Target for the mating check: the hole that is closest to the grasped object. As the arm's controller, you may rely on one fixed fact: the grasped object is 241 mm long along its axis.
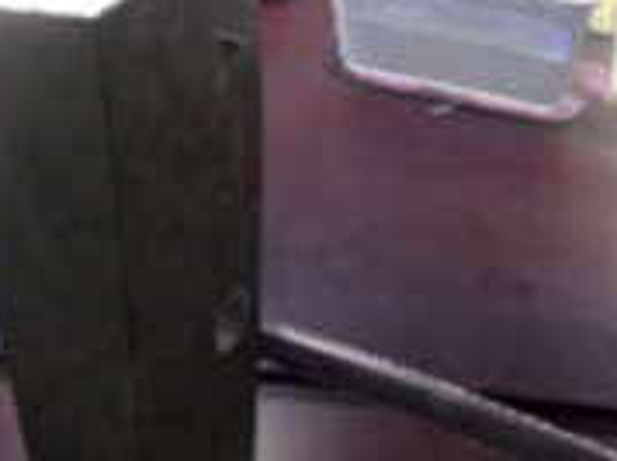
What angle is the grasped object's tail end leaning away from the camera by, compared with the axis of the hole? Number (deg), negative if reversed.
-2
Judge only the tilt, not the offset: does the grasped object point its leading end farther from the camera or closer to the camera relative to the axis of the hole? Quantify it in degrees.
2° farther
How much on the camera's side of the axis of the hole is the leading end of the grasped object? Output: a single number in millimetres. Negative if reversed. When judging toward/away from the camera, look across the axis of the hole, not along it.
-1.5
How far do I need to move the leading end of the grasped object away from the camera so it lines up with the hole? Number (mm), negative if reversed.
-1.5
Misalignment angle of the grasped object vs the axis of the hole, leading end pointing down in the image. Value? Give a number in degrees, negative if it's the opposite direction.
1
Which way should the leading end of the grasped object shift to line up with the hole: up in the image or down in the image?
Up
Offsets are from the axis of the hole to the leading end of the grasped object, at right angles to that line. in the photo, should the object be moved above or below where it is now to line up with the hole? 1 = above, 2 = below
1
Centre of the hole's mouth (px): (232, 321)
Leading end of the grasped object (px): (263, 339)
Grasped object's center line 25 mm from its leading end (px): (380, 380)
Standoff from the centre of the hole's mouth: 6.7 mm
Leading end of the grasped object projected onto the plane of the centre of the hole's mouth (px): (232, 329)
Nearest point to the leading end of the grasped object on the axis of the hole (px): (263, 332)
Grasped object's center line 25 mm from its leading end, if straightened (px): (380, 383)
